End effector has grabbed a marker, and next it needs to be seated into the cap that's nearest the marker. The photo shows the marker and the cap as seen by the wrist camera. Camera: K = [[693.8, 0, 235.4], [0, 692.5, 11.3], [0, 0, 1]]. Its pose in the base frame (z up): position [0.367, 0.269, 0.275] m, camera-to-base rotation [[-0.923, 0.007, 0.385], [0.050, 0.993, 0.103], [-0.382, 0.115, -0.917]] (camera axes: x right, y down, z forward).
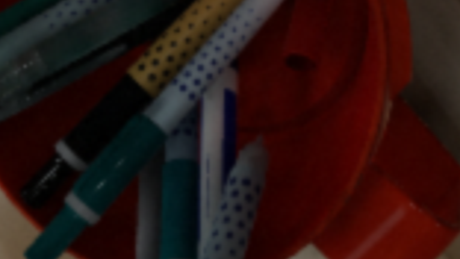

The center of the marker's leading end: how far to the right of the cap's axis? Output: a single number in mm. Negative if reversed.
-6
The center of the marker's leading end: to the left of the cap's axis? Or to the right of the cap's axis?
Left
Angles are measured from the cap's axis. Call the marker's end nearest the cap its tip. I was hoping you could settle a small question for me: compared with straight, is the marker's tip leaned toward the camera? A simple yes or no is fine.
No
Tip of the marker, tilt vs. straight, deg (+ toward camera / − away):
-12°
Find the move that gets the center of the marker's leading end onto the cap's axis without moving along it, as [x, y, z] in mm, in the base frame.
[-6.3, 1.2, -1.2]
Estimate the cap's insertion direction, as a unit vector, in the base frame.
[0.00, -0.71, -0.71]
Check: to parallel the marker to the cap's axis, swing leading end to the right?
No
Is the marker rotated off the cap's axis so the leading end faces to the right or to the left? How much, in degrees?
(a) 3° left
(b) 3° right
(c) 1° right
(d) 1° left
b
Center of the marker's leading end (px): (261, 134)
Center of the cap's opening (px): (300, 63)
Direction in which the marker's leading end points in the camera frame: [0.27, -0.64, 0.72]
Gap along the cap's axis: 26 mm
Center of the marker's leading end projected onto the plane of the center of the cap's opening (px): (279, 60)
